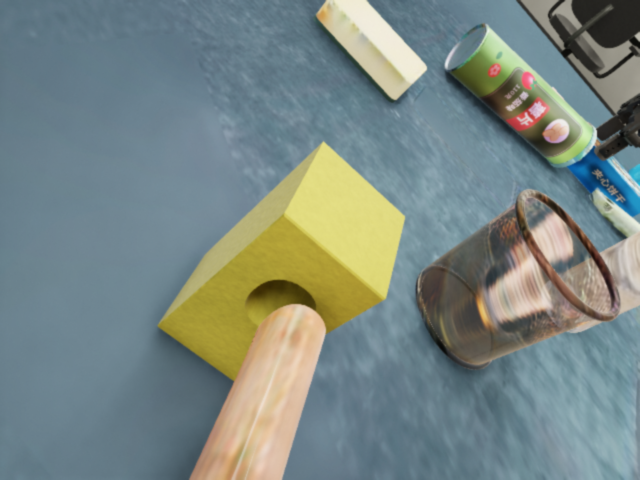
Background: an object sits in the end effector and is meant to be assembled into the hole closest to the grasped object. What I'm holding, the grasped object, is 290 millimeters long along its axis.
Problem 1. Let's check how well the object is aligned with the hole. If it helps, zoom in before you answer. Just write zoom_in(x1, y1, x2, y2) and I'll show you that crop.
zoom_in(120, 160, 420, 460)
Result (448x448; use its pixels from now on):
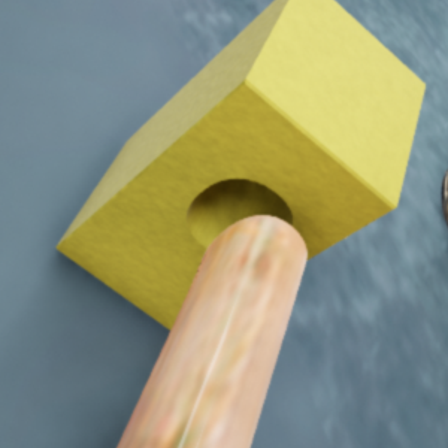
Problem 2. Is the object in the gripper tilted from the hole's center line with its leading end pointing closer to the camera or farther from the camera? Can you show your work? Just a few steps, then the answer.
Leading end at (255, 256)
30 mm back along its center line: (222, 344)
If it were straight, that would be at (212, 361)
The difference has a component of 16.8 px closer to the camera
At about 2.58 px/mm, that's 16.8 / 2.58 = 6.5 mm
Its rear end leans asin(6.5 / 30) = 13° that way, so its leading end points farther from the camera
Final answer: Farther
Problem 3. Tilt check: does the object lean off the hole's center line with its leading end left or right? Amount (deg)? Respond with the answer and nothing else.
1° left
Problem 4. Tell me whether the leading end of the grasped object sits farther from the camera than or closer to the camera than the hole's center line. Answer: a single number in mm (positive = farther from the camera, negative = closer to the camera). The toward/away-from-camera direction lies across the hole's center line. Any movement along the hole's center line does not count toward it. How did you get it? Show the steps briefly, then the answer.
Leading end at (255, 256), hole at (238, 221)
Gap along the axis ≈ 12.8 mm
Pushed straight in, it lands at (270, 219)
Its miss has a component of 14.2 px closer to the camera
Scale that way ≈ 2.57 px/mm
Offset = 14.2 / 2.57 = 5.5 mm
Final answer: -5.5
